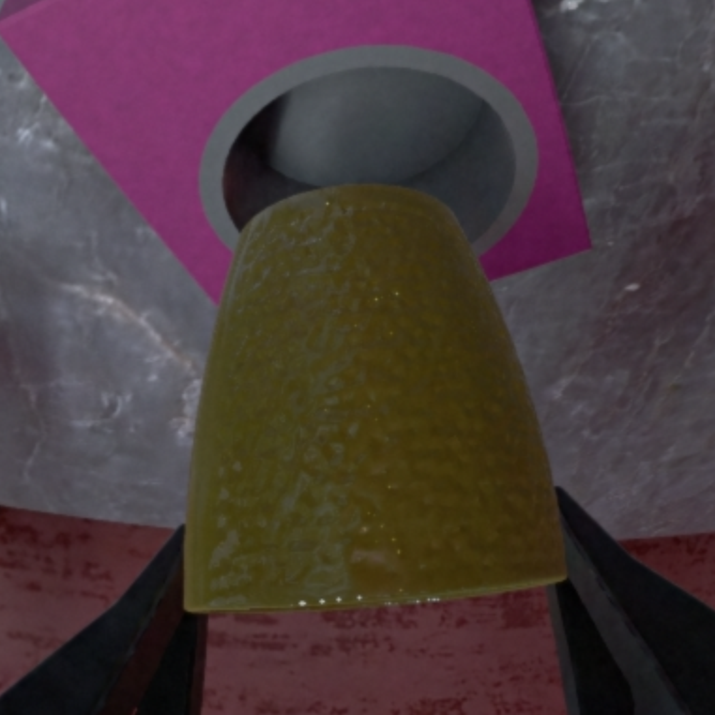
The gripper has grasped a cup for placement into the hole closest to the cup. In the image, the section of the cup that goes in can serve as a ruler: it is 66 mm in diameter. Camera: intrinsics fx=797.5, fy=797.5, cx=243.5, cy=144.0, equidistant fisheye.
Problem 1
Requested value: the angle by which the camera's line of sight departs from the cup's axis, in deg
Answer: 63
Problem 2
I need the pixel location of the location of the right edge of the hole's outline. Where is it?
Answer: (516, 169)
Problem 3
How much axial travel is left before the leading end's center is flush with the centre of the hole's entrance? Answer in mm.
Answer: 14.9 mm
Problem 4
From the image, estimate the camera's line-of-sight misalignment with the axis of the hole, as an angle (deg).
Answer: 45
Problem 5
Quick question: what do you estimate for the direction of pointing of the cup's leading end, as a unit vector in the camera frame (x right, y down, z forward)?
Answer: [-0.02, -0.82, 0.57]
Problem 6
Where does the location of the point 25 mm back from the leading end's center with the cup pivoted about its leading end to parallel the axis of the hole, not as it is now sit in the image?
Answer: (356, 329)
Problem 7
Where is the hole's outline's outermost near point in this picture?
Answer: (358, 67)
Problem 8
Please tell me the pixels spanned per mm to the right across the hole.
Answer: 4.2
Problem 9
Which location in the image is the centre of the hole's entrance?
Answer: (370, 187)
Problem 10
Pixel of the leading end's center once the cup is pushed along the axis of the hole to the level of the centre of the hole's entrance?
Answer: (343, 192)
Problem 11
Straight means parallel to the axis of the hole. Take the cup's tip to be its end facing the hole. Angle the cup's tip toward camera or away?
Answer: away
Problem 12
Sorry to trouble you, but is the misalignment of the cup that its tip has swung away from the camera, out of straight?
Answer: No
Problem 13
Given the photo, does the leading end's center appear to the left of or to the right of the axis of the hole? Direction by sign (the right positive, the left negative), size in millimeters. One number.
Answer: -6.6
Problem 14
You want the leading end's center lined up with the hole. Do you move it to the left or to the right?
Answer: right
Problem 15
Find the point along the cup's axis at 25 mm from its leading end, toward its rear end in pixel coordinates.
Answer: (357, 343)
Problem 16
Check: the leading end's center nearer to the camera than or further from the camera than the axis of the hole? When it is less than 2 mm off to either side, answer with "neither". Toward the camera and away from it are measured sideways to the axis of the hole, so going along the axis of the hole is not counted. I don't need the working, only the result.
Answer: neither
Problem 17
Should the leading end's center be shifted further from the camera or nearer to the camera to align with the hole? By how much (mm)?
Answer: 0.6 mm nearer
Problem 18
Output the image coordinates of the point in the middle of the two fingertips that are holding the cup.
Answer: (372, 538)
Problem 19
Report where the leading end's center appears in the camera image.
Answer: (348, 239)
